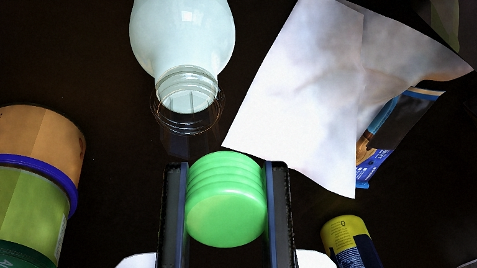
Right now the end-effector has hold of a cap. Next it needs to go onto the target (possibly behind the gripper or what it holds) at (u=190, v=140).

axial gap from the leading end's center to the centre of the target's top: 15 mm
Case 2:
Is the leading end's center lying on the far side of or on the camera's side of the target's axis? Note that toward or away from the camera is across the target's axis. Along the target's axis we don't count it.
far side
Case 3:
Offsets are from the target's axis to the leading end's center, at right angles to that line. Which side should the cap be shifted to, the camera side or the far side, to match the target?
The camera side, 5 mm.
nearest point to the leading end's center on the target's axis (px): (192, 173)
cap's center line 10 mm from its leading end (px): (225, 202)
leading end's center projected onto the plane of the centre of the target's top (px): (220, 147)
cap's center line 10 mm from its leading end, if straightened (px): (229, 205)
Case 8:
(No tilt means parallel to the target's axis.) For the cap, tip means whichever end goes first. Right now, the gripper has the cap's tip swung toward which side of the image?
Right
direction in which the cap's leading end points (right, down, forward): [-0.03, -0.60, 0.80]
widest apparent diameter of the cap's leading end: 79 px
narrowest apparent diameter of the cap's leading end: 58 px
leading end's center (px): (225, 180)
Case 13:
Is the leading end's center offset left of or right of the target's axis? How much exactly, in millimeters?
10 mm right
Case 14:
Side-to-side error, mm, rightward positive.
10 mm
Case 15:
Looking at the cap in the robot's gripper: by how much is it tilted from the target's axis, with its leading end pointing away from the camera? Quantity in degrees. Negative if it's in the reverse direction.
+8
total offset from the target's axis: 11 mm
